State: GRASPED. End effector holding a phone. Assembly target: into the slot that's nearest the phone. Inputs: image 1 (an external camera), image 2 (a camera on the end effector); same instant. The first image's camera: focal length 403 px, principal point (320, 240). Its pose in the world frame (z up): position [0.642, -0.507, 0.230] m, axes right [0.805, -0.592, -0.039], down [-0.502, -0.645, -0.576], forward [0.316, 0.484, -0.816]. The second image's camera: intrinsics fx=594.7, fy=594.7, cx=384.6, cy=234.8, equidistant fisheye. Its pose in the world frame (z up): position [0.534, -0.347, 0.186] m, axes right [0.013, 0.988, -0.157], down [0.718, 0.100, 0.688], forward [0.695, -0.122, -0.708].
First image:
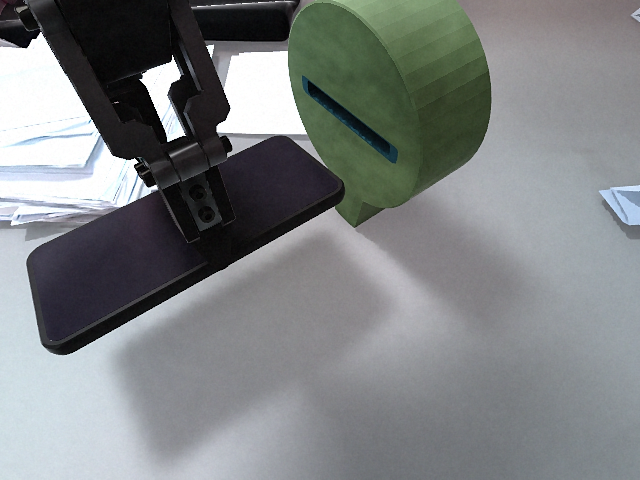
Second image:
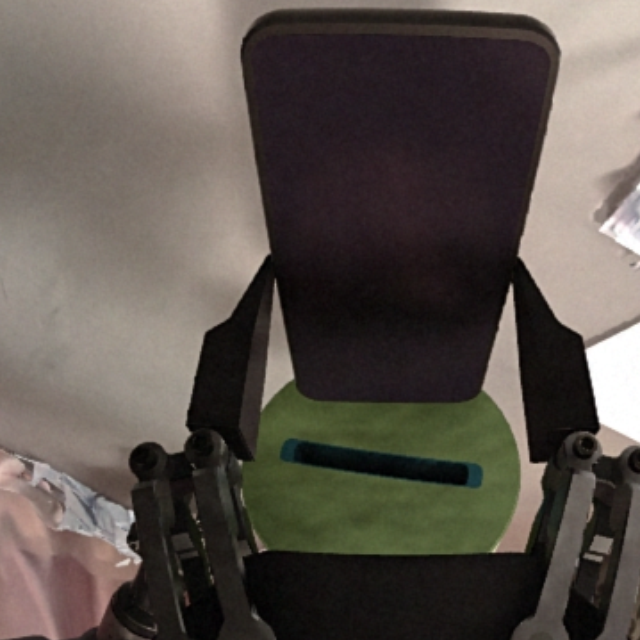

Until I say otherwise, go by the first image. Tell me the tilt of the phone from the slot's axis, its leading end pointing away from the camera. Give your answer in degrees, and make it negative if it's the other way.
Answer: -0.9
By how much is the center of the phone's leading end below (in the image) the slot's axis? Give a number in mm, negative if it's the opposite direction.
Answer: 13.5
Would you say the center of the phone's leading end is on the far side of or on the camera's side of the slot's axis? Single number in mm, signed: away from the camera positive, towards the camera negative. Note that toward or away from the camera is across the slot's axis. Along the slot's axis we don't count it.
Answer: 15.2
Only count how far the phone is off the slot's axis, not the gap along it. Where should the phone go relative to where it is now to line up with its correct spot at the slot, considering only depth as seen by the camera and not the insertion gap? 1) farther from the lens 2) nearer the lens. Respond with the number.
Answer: 2
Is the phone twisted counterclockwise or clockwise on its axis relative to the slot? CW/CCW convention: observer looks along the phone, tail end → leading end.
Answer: Counterclockwise
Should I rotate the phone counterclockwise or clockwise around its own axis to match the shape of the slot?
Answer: Clockwise
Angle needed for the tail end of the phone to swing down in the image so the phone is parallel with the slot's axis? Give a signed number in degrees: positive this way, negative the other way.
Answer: 1.4
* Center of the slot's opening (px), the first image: (345, 116)
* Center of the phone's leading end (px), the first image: (314, 161)
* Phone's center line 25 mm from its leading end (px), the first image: (277, 180)
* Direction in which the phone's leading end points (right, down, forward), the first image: [0.82, -0.48, 0.31]
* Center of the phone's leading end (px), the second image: (388, 395)
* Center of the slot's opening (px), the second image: (380, 464)
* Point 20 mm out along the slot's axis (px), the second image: (379, 442)
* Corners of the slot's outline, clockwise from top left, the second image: (297, 440), (469, 464), (467, 485), (291, 461)
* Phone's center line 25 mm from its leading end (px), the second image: (390, 360)
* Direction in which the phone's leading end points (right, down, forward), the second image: [-0.01, 0.71, 0.70]
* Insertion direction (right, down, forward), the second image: [0.01, 0.72, 0.70]
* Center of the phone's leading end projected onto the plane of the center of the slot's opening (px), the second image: (389, 420)
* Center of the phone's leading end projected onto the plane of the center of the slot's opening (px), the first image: (344, 145)
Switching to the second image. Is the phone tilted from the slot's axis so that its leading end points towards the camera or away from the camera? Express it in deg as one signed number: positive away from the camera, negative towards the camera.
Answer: 0.6
